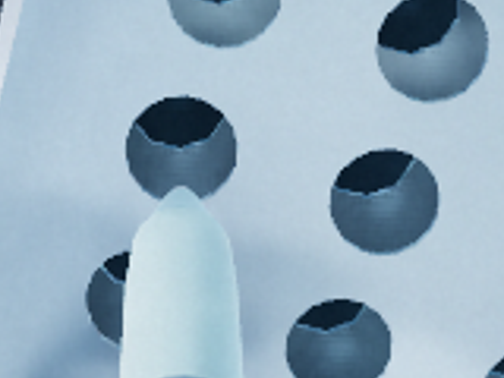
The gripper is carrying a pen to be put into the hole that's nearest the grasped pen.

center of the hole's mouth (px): (181, 150)
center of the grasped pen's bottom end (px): (181, 196)
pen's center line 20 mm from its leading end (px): (181, 279)
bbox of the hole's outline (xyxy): [124, 95, 238, 204]
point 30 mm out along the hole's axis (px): (181, 238)
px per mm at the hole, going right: 9.6
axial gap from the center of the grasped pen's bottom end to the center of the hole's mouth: 11.1 mm
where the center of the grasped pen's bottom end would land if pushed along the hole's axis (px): (181, 166)
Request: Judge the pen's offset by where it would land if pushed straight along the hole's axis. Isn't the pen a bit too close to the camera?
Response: No
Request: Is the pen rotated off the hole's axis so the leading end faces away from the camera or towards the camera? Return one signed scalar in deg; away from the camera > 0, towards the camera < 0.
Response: -5.5
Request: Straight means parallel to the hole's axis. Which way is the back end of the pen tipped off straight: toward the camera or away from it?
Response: The back end is tipped away from the camera.
